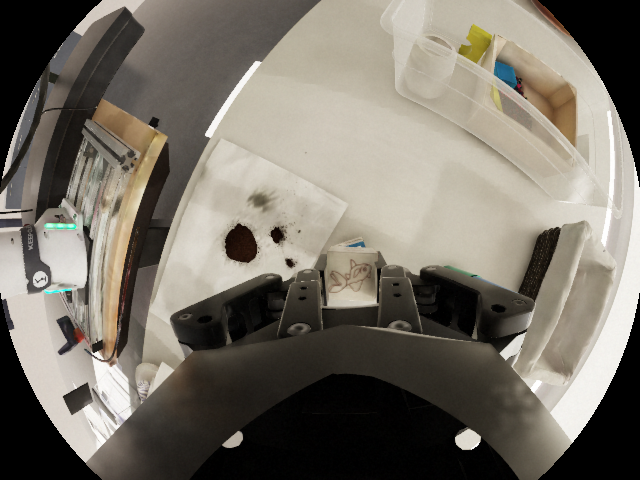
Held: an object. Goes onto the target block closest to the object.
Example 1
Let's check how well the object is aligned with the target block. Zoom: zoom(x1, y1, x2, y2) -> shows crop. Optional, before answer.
zoom(300, 220, 400, 320)
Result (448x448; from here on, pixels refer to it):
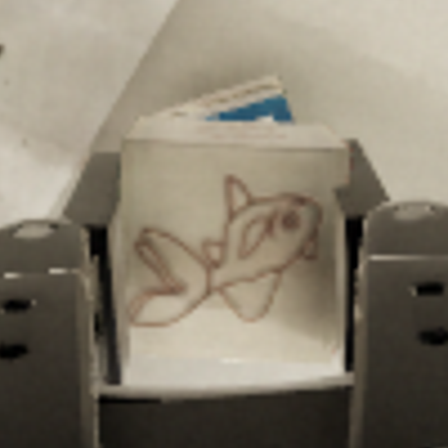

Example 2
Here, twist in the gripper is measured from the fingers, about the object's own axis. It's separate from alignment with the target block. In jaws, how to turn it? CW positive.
-6°

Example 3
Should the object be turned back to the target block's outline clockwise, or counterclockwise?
counterclockwise

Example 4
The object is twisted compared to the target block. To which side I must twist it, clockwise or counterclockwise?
Counterclockwise
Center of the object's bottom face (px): (229, 212)
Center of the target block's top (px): (229, 195)
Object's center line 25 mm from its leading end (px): (230, 248)
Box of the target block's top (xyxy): [124, 91, 331, 295]
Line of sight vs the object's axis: 11°
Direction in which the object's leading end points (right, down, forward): [0.13, -0.08, 0.99]

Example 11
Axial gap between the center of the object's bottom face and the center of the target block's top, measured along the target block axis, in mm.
Can't tell exactly when looking along the axis: probably 2 to 21 mm. A side view would settle it.
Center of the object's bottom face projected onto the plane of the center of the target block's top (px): (228, 194)
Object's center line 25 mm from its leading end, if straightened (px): (229, 244)
